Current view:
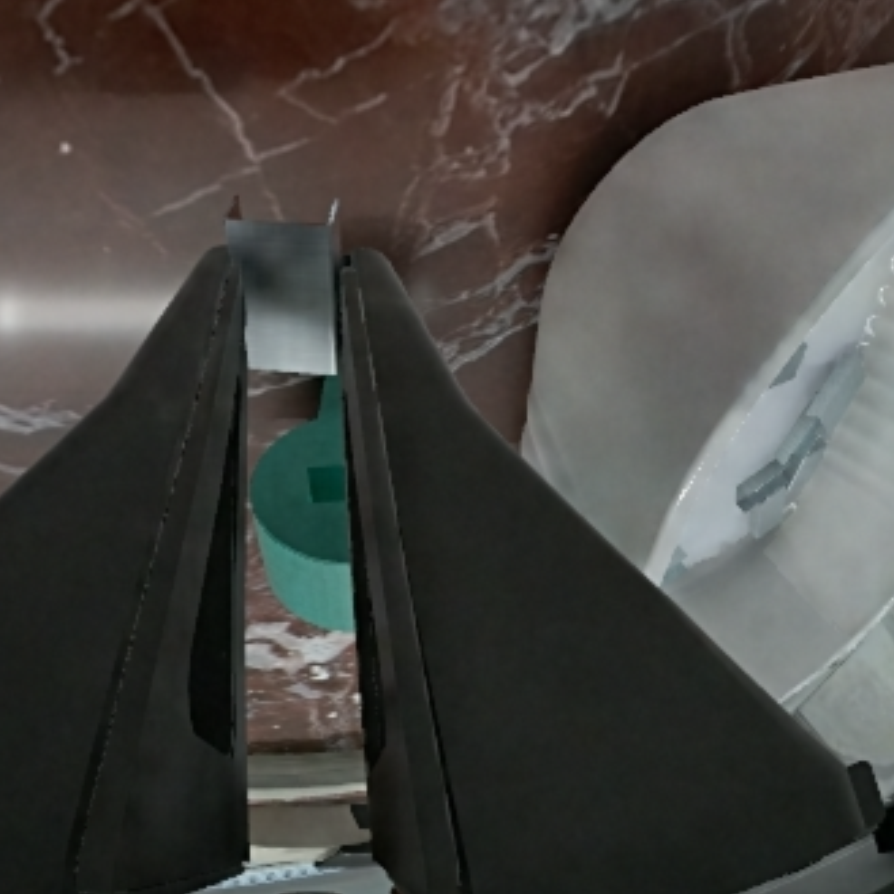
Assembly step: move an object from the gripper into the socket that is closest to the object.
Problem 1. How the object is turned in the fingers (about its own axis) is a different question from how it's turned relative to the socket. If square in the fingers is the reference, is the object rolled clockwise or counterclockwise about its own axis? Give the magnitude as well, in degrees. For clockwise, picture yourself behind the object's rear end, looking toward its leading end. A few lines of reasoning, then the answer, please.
Across its leading end, its midline runs from [246, 352] to [342, 360]
Square in the fingers, that would run from [245, 358] to [342, 355]
So it's rolled about 10° clockwise
Answer: 10° clockwise
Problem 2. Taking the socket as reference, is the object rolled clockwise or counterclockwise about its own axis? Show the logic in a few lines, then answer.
Across its leading end, its midline runs from [246, 352] to [342, 360]
Matched to the socket, that would run from [245, 358] to [342, 354]
So it's rolled about 10° clockwise
Answer: Clockwise
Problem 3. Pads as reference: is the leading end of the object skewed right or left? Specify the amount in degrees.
2° right
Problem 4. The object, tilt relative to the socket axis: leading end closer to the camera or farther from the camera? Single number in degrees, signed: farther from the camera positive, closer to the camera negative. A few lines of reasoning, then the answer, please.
If it were straight, the object would be seen about 49° from end-on
It's seen about 49° from end-on
Its rear end leans 49 - 49 = 0°
Answer: 0
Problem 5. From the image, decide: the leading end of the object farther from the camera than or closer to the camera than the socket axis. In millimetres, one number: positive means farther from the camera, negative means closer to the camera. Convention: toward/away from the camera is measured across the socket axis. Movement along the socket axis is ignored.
-5.3
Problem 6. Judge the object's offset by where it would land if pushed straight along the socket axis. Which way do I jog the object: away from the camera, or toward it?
away
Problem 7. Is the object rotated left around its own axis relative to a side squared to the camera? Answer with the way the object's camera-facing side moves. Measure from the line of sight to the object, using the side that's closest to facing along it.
Yes
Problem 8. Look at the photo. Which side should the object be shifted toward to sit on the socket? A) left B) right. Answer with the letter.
B
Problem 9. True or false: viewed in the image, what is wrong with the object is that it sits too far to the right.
False
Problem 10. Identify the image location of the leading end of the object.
[294, 357]
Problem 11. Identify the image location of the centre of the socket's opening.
[352, 482]
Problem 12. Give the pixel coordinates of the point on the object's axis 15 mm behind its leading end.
[285, 266]
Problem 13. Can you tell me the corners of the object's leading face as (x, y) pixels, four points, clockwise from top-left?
[251, 339], [345, 345], [339, 375], [241, 367]
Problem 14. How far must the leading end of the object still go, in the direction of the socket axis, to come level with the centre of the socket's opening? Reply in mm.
34.1 mm
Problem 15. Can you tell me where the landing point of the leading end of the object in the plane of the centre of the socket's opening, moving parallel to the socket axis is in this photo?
[312, 509]
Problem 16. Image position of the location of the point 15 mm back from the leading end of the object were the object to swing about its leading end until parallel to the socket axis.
[284, 266]
